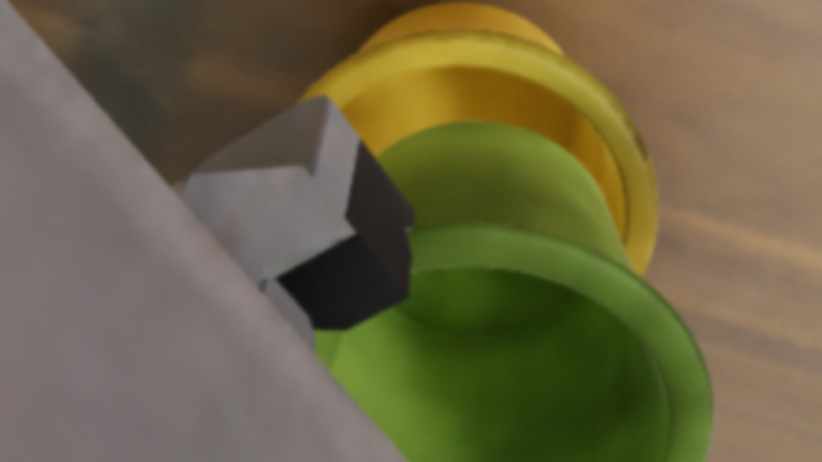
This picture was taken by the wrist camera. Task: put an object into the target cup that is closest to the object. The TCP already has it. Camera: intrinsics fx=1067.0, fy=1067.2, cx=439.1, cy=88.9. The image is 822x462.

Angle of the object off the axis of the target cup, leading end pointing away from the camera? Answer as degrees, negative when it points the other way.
-4
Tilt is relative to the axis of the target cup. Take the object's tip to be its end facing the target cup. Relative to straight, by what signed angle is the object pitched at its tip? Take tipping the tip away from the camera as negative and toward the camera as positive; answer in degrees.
+4°
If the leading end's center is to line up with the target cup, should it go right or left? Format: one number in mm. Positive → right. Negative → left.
-2.3
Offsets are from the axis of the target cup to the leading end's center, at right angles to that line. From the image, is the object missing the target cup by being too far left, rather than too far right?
No
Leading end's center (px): [475, 235]
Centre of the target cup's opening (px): [458, 224]
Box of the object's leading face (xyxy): [342, 116, 610, 342]
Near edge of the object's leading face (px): [476, 115]
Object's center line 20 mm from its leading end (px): [474, 328]
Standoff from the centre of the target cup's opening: 3.3 mm
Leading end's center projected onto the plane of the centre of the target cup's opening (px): [475, 223]
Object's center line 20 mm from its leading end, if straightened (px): [475, 317]
